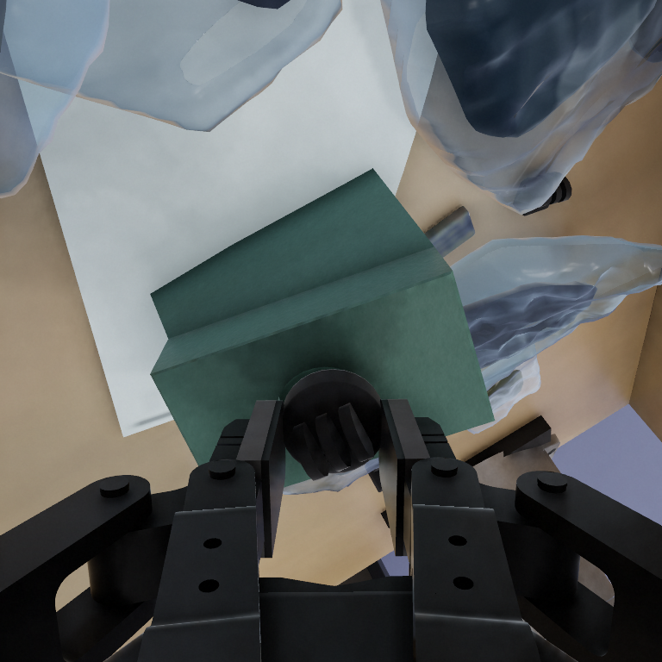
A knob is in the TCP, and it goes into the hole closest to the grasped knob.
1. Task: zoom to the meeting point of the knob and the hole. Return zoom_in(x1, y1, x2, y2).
zoom_in(220, 290, 430, 500)
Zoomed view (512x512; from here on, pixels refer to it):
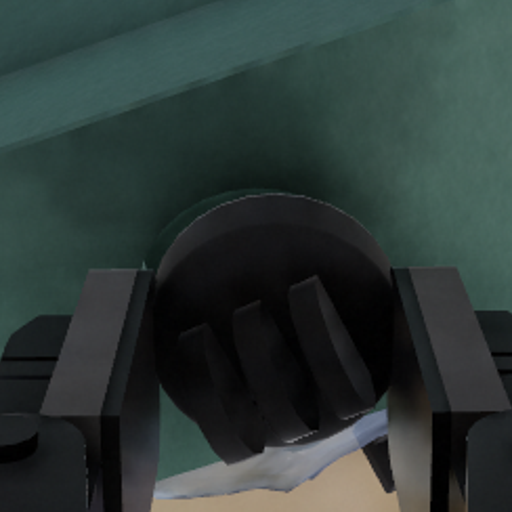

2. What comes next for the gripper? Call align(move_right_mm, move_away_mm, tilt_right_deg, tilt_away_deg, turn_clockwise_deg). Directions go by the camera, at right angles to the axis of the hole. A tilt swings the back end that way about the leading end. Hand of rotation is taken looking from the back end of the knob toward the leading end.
align(-2.0, 5.1, 2, 0, 0)
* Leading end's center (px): (275, 301)
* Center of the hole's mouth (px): (256, 294)
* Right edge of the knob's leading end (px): (398, 294)
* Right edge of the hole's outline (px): (374, 285)
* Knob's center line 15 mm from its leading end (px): (276, 377)
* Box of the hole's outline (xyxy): [138, 188, 373, 393]
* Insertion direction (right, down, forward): [-0.04, -0.39, 0.92]
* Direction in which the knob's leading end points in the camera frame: [-0.01, -0.38, 0.92]
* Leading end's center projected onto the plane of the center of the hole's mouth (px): (271, 254)
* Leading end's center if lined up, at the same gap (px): (259, 342)
